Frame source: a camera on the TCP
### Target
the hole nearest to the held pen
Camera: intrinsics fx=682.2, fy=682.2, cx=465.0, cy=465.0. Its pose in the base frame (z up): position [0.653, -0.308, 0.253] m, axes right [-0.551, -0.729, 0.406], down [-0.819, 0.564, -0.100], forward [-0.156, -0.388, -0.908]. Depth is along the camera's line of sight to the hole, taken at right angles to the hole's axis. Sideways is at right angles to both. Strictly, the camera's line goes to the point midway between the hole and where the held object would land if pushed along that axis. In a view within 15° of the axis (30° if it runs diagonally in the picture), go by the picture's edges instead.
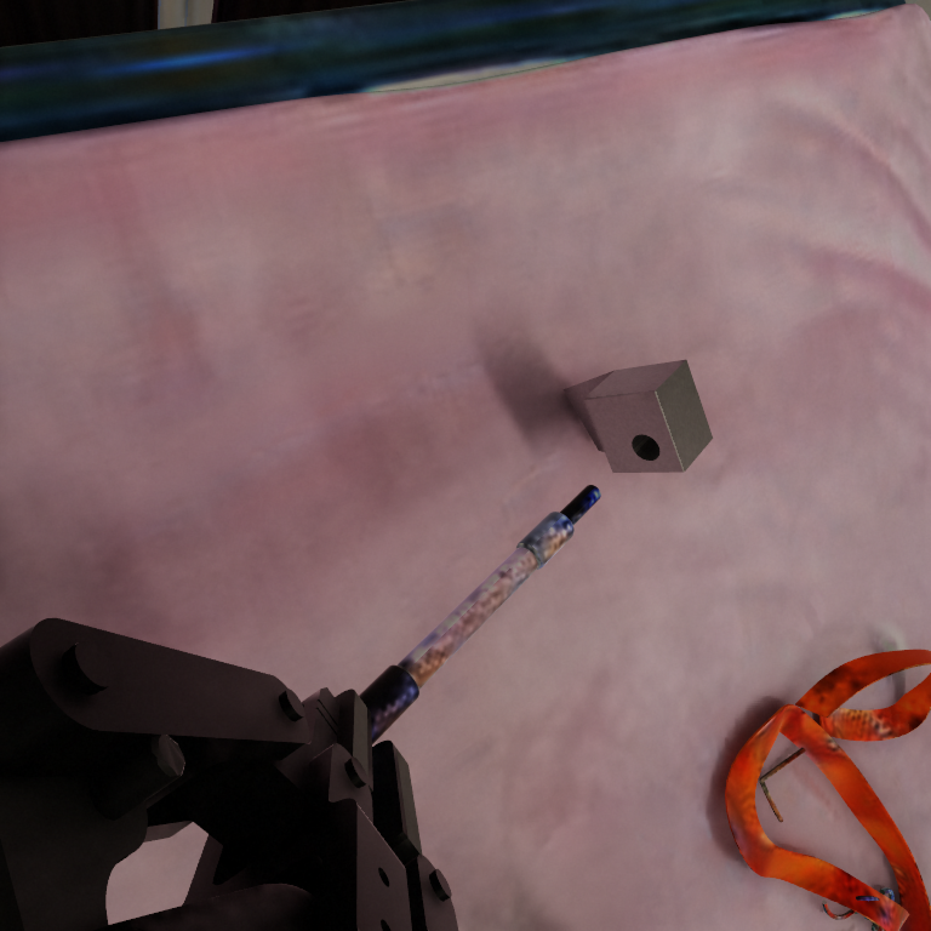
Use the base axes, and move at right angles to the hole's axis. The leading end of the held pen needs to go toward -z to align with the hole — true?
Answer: Yes
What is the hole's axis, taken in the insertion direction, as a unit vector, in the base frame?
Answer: [0.00, -0.98, -0.20]
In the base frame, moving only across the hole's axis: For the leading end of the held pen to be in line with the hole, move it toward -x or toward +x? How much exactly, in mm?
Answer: -x, 4 mm
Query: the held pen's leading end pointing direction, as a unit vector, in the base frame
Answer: [-0.02, -0.98, -0.21]
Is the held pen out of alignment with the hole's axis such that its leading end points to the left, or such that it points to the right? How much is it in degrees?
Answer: Right, 1°
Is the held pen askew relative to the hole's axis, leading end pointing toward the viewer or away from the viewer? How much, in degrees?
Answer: Away, 1°
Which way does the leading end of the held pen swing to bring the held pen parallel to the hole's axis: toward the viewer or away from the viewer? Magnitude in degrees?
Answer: Toward, 1°
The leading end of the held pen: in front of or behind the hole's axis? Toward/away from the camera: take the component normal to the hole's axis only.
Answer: In front
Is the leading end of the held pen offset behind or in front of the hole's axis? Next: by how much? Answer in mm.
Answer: In front, 3 mm
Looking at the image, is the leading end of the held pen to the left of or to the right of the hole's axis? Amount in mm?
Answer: Left, 3 mm
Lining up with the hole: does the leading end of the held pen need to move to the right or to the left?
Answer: Right
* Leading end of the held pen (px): (594, 491)
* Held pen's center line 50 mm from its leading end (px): (502, 583)
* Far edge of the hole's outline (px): (638, 455)
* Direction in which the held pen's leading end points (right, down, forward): [0.64, -0.51, 0.57]
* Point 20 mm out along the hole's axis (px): (617, 477)
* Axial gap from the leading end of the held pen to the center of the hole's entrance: 34 mm
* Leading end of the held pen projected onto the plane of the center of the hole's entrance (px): (644, 438)
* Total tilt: 1°
